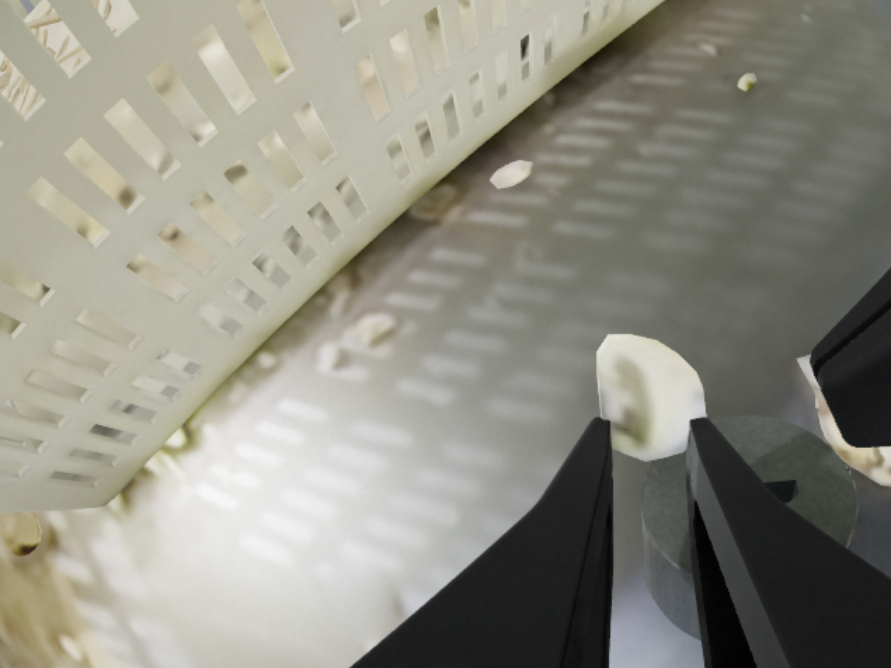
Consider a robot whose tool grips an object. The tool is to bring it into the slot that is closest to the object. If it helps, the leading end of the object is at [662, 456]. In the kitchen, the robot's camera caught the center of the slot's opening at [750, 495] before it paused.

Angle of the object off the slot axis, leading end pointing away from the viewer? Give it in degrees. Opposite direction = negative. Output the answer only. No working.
3
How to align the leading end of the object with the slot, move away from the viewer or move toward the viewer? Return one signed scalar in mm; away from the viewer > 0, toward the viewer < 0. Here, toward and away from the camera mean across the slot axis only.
12.4
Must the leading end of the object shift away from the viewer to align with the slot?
yes
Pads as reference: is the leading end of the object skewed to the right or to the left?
right
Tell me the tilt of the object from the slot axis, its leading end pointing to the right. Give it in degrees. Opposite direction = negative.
7
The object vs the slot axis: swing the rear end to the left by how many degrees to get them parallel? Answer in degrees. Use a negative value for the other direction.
-7
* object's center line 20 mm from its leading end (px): [644, 384]
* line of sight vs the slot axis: 34°
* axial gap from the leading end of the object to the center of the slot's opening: 29.6 mm
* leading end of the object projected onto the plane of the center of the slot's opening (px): [664, 537]
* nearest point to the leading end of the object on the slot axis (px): [762, 410]
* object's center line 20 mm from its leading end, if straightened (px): [659, 381]
